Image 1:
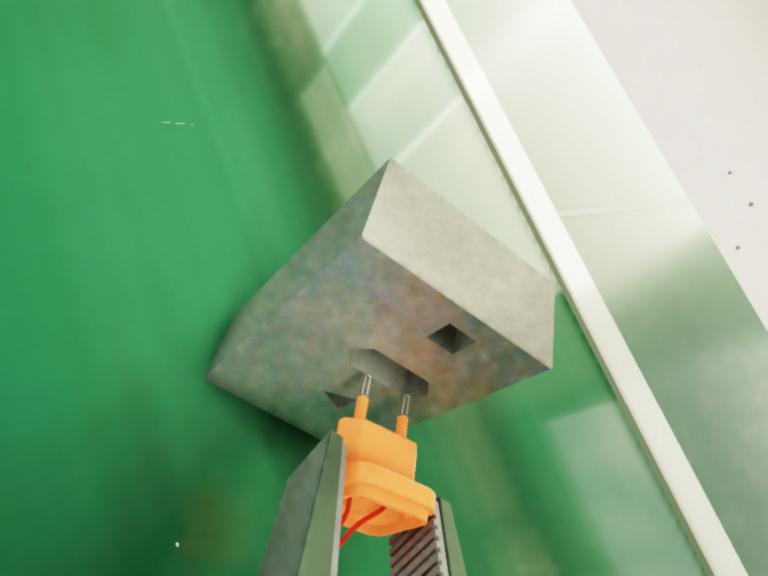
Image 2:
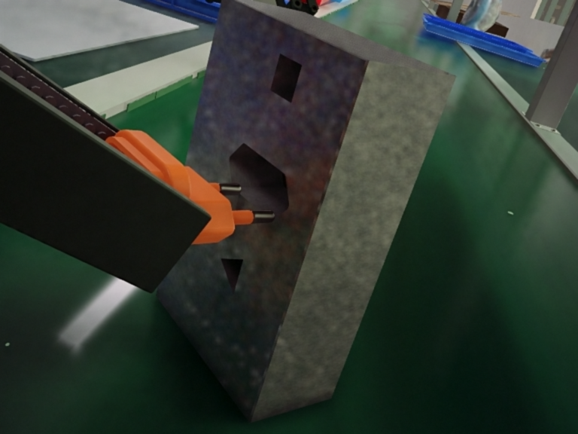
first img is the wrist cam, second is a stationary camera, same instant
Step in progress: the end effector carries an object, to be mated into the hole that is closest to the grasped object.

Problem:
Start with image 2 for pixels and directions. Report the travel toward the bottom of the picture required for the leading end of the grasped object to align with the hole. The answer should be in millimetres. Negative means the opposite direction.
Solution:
-6.6
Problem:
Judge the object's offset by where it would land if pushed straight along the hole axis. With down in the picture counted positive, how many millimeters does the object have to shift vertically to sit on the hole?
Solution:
-6.6 mm
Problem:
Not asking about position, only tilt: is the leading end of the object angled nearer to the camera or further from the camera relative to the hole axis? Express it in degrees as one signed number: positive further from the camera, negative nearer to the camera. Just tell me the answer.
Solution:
5
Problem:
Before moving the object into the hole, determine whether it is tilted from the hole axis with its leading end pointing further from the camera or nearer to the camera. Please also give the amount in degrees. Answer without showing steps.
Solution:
further, 5°
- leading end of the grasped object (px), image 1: (386, 385)
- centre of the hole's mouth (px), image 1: (389, 373)
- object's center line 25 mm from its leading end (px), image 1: (376, 451)
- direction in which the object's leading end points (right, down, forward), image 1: [0.13, -0.75, 0.64]
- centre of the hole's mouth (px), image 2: (257, 181)
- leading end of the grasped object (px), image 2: (255, 202)
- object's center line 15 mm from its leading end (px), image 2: (216, 203)
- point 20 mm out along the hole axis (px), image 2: (200, 181)
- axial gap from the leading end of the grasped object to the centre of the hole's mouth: 1.3 mm
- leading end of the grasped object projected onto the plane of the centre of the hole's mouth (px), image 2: (258, 202)
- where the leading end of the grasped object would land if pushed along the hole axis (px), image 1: (387, 382)
